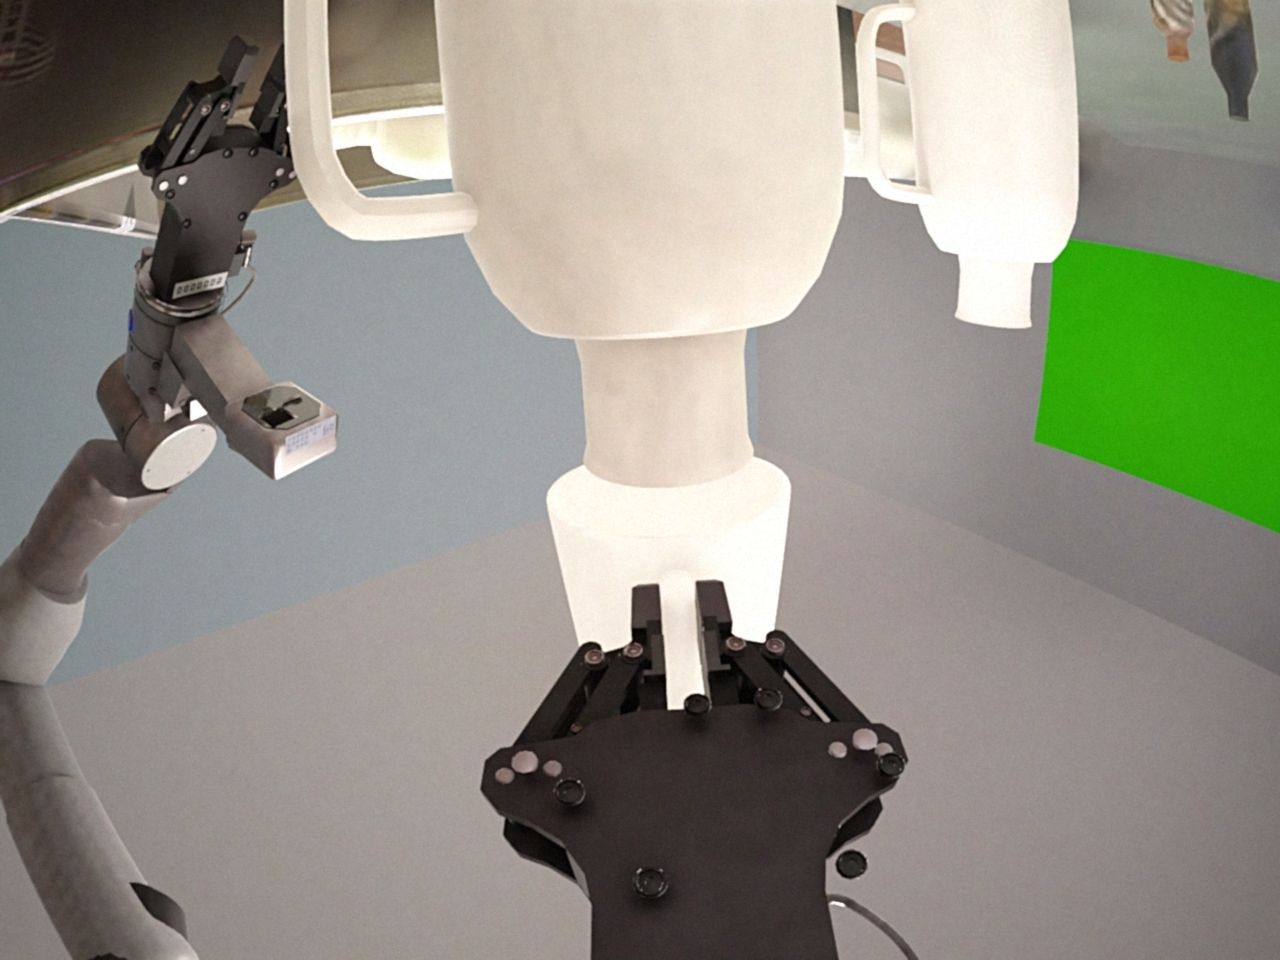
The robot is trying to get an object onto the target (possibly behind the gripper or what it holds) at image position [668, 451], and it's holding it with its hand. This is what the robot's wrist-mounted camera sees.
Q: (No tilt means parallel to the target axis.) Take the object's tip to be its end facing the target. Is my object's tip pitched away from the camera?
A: Yes.
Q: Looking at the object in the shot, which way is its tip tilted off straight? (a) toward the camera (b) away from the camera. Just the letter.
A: b
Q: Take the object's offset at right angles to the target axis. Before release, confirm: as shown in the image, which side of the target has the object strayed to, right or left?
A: Left
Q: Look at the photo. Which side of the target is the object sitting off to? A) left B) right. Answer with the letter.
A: A
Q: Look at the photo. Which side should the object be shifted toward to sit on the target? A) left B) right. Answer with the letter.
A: B
